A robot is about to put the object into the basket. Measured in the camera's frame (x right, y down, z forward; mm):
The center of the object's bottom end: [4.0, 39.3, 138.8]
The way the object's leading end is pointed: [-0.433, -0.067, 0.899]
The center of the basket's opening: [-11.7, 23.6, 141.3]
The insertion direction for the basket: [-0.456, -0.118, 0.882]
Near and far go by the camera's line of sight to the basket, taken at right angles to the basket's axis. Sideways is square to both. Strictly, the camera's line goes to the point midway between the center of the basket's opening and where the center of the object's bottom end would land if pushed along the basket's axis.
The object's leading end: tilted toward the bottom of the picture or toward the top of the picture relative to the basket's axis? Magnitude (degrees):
Down, 1°
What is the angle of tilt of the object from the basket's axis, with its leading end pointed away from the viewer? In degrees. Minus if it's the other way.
3
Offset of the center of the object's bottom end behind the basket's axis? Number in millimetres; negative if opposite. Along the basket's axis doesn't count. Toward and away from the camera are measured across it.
19
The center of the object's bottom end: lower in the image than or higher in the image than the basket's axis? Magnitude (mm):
Lower, 4 mm
